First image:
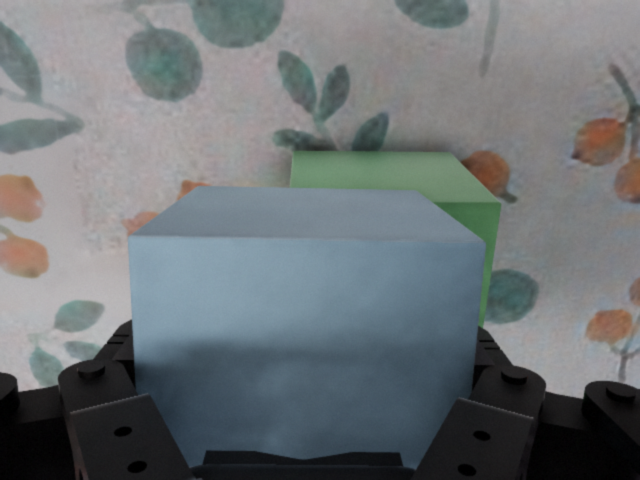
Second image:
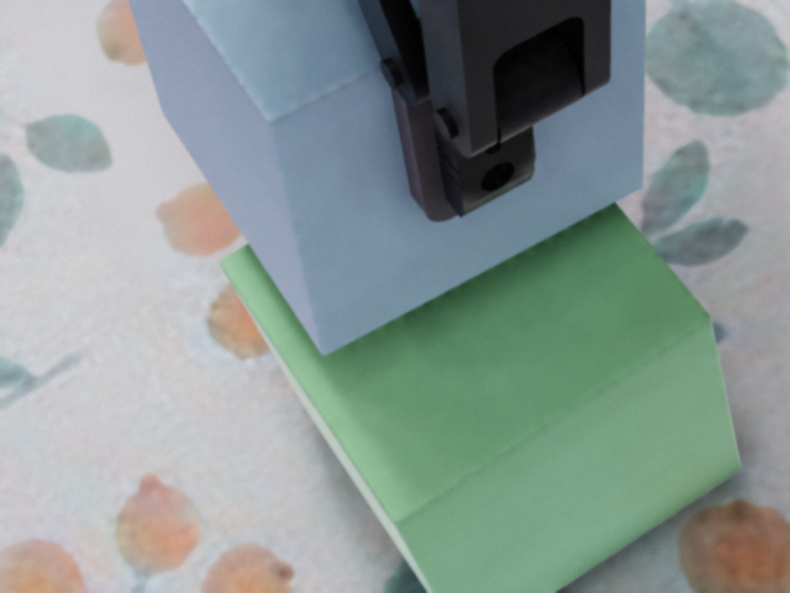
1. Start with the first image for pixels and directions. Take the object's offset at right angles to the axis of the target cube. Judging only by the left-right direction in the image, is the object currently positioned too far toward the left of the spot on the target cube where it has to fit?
Yes
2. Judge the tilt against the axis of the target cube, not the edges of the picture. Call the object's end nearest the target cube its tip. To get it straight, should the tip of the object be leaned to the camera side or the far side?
Lean it 8° to the camera side.
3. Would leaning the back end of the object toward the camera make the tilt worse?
Yes
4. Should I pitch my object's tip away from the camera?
No.
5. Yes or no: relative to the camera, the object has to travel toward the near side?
No
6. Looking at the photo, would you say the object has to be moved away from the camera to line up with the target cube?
Yes
